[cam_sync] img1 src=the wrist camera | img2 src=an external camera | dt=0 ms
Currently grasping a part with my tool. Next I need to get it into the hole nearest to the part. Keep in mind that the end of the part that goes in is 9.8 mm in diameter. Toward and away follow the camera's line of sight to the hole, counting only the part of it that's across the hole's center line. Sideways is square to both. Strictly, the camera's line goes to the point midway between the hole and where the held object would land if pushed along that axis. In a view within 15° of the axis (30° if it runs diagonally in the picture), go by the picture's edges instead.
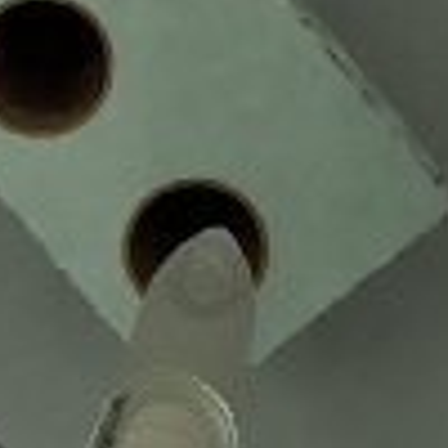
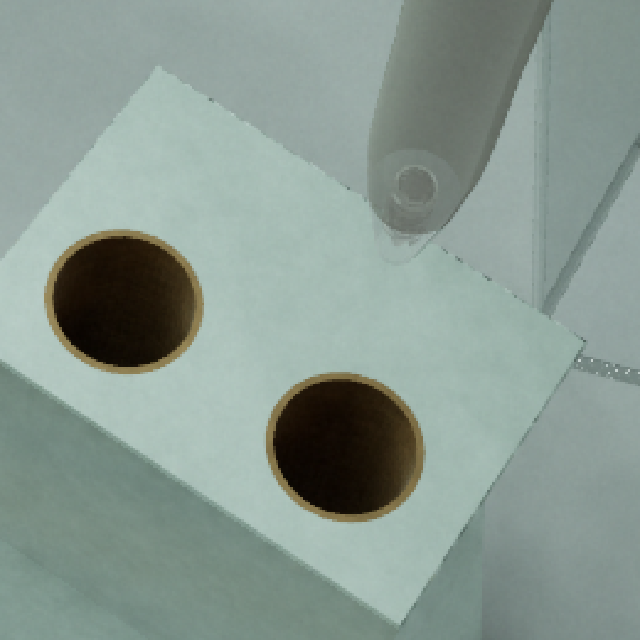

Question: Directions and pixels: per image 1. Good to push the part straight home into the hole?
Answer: No. Swing the part's rear end 6° to the right and 2° toward the top of the picture, pivoting on its leading end. Shift the part 7 mm toward the bottom of the picture. Then push it straight in.
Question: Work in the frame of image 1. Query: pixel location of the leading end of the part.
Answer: (216, 244)
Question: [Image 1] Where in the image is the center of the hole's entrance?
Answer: (195, 250)
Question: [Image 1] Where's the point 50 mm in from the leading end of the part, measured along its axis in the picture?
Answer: (174, 410)
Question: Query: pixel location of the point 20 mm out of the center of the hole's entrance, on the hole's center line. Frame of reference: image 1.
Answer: (200, 293)
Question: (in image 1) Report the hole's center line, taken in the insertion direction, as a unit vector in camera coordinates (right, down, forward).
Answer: [0.08, -0.14, 0.99]
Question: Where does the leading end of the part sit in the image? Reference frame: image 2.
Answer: (395, 248)
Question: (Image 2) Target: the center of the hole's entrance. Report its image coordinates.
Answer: (345, 446)
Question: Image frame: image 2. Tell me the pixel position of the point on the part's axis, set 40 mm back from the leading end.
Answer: (465, 34)
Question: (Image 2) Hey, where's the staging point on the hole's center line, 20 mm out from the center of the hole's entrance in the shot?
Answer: (387, 363)
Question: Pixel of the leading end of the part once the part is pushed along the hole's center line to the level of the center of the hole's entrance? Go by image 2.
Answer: (335, 379)
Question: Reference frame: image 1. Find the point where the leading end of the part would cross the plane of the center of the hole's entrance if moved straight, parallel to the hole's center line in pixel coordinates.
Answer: (207, 186)
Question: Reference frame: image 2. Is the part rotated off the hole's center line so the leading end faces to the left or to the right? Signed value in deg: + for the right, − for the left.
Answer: 3
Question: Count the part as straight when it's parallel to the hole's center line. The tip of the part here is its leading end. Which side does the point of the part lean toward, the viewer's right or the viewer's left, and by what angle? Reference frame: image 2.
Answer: The viewer's right, 3°
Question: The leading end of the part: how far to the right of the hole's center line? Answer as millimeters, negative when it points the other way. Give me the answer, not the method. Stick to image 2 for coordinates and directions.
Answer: -4
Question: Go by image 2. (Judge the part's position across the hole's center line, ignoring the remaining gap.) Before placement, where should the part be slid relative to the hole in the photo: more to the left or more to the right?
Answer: It should be slid more to the right.
